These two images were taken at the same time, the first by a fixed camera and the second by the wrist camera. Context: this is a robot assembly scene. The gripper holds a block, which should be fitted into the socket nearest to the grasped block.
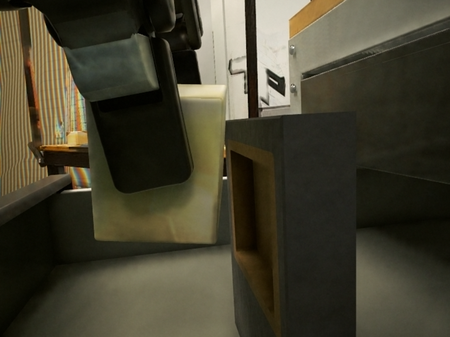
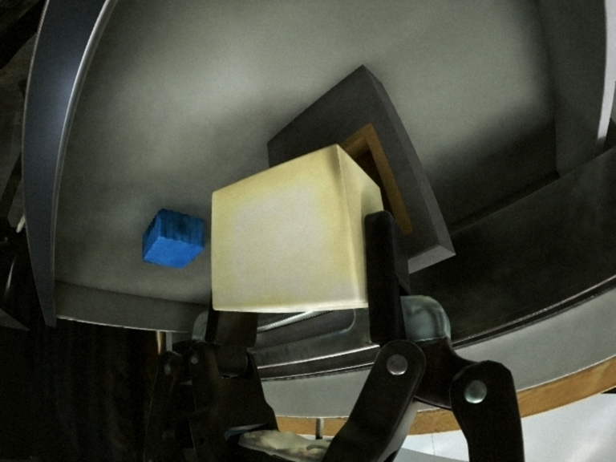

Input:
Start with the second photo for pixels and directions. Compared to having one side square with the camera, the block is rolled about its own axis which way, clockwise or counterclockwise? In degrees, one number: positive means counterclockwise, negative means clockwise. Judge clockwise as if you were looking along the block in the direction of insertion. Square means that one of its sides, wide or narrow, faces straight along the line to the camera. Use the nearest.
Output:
+24
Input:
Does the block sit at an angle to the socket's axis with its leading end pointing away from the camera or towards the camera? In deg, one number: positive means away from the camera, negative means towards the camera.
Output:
+13
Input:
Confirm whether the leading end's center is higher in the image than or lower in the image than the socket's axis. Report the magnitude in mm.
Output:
Lower, 20.7 mm
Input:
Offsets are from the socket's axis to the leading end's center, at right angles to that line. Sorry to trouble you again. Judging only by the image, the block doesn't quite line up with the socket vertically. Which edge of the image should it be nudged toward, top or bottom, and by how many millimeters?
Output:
Top, 20.7 mm
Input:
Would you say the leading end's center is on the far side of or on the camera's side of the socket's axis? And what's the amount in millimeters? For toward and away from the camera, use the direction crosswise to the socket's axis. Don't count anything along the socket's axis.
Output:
Camera's side, 16.2 mm
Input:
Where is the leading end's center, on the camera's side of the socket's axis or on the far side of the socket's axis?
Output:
Camera's side
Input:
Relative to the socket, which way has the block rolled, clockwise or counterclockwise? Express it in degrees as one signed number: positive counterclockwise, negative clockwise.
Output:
-10
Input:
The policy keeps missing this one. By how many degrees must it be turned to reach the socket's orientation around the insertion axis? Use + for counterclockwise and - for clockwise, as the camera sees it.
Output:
10°
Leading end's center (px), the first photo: (222, 152)
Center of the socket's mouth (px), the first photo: (248, 218)
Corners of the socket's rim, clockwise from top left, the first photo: (230, 150), (268, 164), (274, 319), (235, 250)
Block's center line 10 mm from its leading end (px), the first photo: (195, 151)
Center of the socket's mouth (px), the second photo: (330, 205)
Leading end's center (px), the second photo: (327, 254)
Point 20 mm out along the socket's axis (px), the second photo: (299, 191)
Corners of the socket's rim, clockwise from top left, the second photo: (284, 191), (366, 134), (397, 226), (295, 274)
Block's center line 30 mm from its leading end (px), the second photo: (284, 241)
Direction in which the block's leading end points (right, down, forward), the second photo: [0.52, 0.21, 0.83]
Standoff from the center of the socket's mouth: 8.6 mm
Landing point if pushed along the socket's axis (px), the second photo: (340, 258)
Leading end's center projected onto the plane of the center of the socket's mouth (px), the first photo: (245, 150)
